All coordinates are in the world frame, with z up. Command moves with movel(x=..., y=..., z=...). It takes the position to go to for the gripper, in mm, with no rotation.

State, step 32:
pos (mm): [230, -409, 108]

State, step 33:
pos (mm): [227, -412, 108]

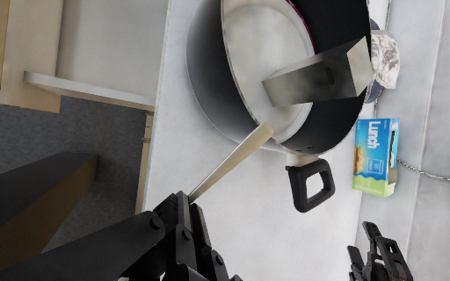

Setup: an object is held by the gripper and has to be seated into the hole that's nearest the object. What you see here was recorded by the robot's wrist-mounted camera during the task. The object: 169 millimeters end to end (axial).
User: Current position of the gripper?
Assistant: [227, -412, 108]
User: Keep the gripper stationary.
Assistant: movel(x=227, y=-412, z=108)
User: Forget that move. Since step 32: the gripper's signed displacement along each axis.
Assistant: [-3, -3, 0]
